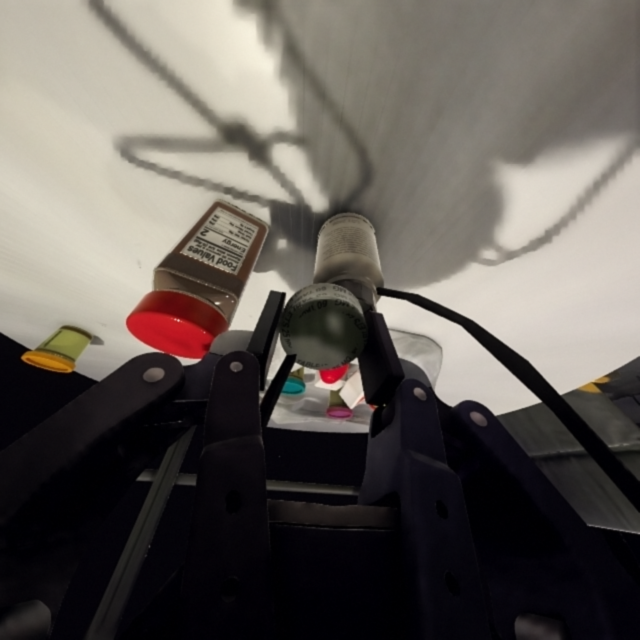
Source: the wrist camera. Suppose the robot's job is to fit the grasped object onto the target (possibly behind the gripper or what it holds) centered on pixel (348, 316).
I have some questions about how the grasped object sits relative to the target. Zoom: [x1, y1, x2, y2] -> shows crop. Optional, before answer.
[190, 170, 410, 390]
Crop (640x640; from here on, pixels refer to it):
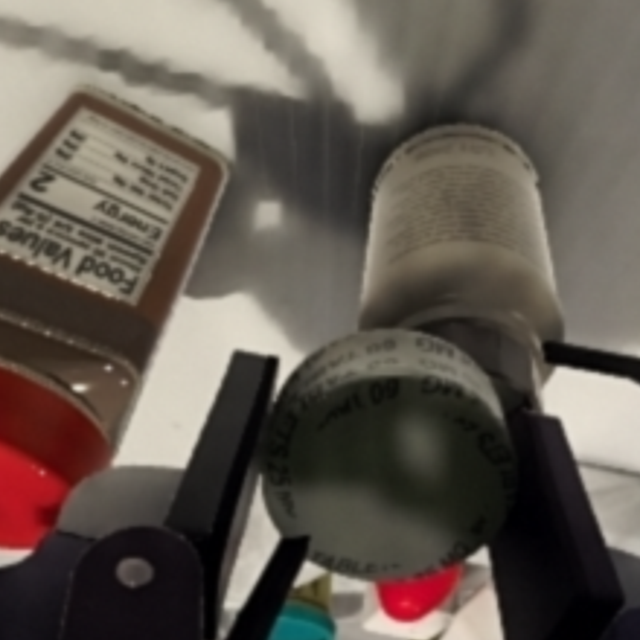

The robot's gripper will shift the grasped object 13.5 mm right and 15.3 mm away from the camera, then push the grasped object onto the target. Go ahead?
Not yet. Swing the grasped object's rear end 6 degrees left and 21 degrees away from the camera, pivoting on its leading end. Then make that move, and slide it straight on.
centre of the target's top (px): (459, 425)
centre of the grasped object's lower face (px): (386, 438)
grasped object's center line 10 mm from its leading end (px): (388, 472)
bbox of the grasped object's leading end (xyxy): [270, 329, 502, 528]
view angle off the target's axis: 51 degrees
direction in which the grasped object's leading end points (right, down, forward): [-0.03, -0.52, 0.85]
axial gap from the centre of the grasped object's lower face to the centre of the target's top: 15.6 mm
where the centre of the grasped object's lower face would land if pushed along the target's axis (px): (390, 372)
